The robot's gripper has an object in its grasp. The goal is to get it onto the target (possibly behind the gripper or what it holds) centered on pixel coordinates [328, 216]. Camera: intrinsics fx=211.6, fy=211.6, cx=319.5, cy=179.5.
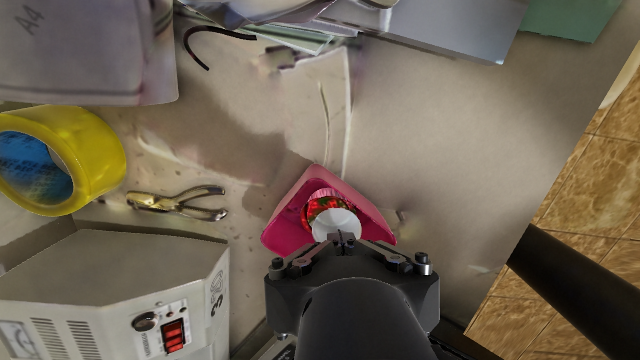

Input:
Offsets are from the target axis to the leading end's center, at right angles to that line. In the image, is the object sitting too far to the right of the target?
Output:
Yes
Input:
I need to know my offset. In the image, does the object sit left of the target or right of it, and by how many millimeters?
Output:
Right of it, 6.8 mm
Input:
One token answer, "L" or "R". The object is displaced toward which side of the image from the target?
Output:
R
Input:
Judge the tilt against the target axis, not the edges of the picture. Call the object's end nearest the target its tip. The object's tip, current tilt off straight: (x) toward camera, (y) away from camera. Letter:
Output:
y
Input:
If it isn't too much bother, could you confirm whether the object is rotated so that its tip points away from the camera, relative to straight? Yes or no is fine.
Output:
Yes
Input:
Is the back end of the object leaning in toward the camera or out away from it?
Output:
toward
